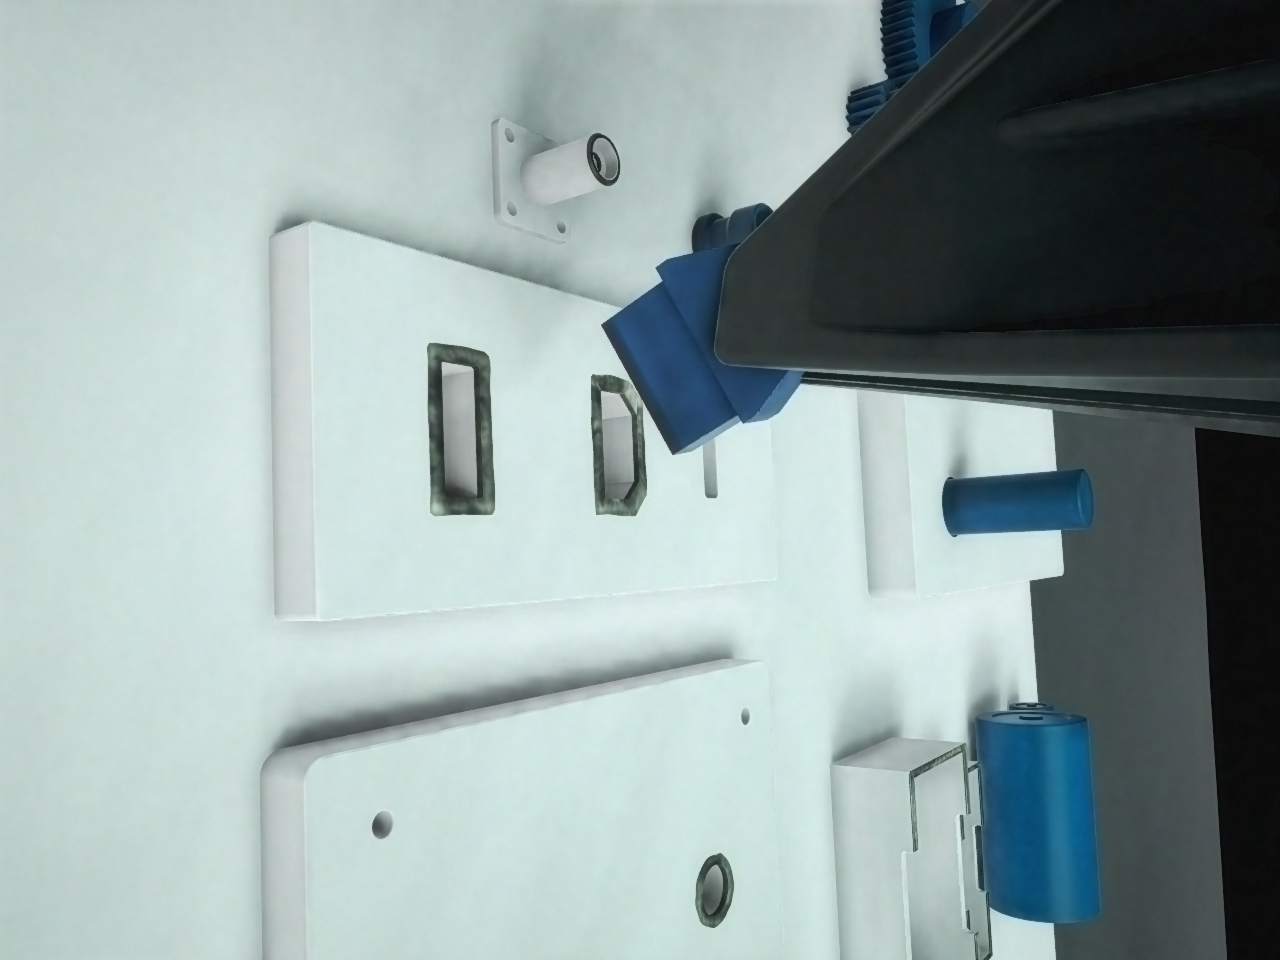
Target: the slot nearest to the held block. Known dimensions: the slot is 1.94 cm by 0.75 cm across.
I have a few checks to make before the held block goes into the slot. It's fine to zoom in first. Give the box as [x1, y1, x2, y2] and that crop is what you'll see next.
[390, 210, 860, 680]
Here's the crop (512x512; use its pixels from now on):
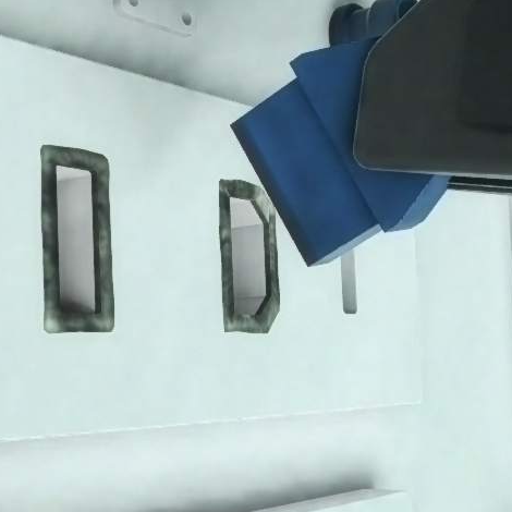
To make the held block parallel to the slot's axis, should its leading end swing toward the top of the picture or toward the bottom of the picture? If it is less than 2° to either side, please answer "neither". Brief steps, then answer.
Leading end at (280,194)
10 mm back along its center line: (351,147)
If it were straight, that would be at (355,182)
The difference has a component of 35.8 px toward the top of the picture
At about 9.27 px/mm, that's 35.8 / 9.27 = 3.9 mm
Its back end leans asin(3.9 / 10) = 23° that way, so its leading end points toward the bottom of the picture
=> Up
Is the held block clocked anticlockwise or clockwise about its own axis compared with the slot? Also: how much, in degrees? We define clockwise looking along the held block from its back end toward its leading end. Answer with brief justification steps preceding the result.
Across its leading end, its midline runs from (242,125) to (318,265)
Matched to the slot, that would run from (249,127) to (312,265)
So it's rolled about 11° anticlockwise
=> Anticlockwise, 11°
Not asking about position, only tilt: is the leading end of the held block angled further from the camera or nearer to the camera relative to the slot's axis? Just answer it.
Nearer
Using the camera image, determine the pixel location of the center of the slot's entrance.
(79,239)
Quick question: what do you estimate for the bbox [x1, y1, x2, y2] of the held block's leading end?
[229, 124, 329, 267]
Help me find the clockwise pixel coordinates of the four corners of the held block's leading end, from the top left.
(229,124), (254,126), (329,263), (307,267)
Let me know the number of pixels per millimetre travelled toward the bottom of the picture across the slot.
7.7
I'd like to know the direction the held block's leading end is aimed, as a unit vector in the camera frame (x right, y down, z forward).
[-0.78, 0.48, 0.41]
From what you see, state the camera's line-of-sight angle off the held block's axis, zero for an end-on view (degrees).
69°
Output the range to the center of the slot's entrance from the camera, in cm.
14.7 cm
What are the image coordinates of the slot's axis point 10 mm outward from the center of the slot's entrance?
(135,231)
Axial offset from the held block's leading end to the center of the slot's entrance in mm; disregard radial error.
32.6 mm
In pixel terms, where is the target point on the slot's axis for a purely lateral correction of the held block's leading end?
(283,209)
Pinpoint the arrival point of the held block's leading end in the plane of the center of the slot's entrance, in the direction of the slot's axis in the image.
(76,227)
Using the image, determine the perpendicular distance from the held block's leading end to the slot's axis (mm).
1.6 mm
